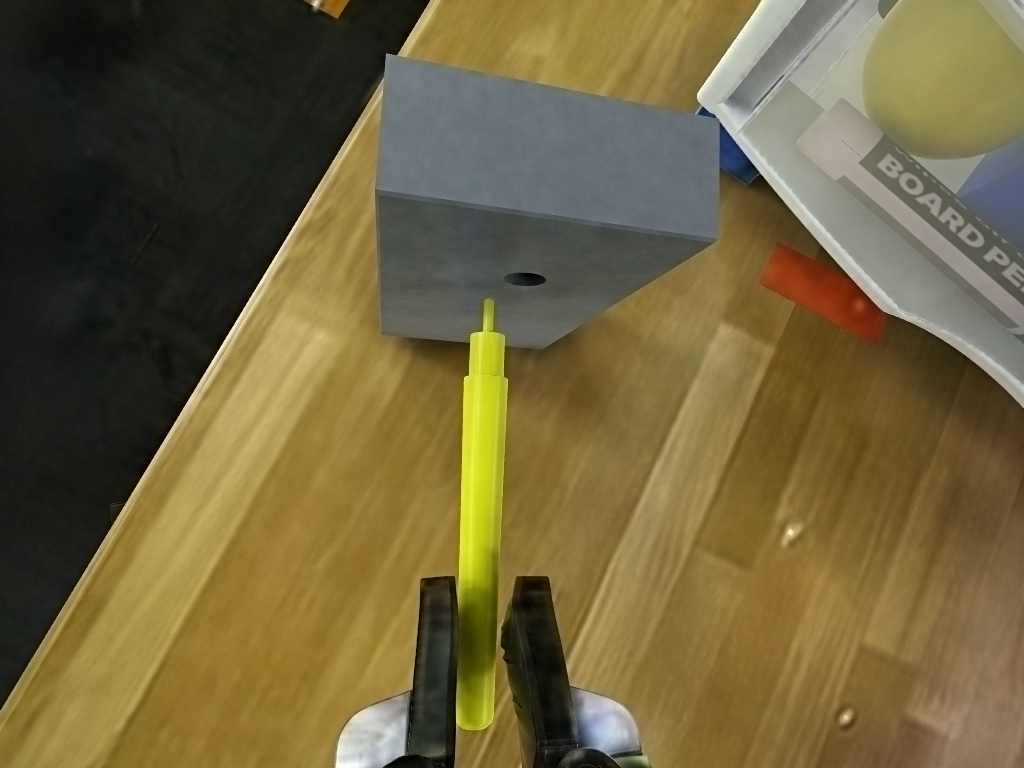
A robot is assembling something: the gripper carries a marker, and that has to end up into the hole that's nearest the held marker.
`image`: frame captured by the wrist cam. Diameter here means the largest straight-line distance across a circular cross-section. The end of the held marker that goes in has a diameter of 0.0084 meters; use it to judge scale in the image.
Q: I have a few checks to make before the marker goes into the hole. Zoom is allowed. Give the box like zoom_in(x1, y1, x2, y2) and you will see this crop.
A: zoom_in(390, 230, 570, 410)
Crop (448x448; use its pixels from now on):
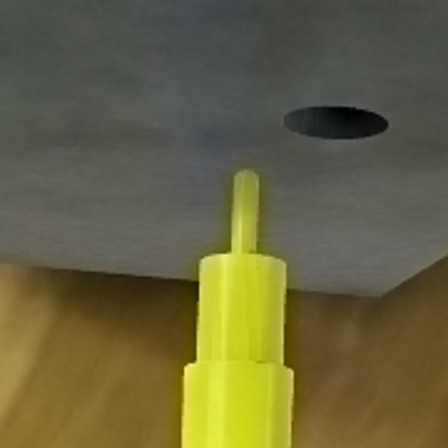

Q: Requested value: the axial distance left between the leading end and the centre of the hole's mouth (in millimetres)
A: 4.7 mm

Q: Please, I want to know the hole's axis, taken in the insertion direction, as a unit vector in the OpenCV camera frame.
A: [0.05, -0.99, 0.12]

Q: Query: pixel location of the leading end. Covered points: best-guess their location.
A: (246, 169)

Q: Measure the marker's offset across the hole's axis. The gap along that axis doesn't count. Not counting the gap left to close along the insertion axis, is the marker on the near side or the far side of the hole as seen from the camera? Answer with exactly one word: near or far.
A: far

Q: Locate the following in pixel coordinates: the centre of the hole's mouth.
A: (335, 123)

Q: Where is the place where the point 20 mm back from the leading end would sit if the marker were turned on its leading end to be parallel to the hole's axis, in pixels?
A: (235, 367)

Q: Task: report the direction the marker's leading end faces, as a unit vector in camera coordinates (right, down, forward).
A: [0.03, -0.99, 0.15]

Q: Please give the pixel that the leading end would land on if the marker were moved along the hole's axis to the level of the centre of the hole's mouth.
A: (249, 124)
